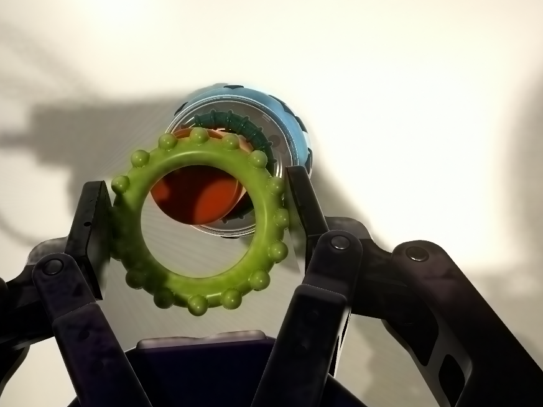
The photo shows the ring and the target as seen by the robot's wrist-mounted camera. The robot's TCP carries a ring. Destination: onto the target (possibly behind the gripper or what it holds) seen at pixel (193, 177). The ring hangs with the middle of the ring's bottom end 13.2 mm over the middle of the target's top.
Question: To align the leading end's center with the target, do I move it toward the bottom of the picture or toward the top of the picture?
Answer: up

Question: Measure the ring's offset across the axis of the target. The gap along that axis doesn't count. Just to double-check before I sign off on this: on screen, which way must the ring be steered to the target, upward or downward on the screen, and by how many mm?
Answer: Upward, 16.1 mm

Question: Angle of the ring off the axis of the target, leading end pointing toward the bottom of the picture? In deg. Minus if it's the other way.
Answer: +18

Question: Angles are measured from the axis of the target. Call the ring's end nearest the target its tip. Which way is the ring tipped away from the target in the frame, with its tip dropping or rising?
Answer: dropping

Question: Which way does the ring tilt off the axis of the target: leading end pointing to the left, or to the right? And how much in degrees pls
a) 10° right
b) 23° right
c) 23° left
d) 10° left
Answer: d

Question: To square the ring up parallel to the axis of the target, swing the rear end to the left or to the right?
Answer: left

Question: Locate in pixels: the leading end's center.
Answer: (198, 222)

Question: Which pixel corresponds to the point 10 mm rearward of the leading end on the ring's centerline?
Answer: (198, 218)

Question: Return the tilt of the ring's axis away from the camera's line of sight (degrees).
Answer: 8

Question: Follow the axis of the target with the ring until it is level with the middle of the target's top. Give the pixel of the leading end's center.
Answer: (205, 217)

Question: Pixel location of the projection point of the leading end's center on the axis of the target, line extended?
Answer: (185, 180)
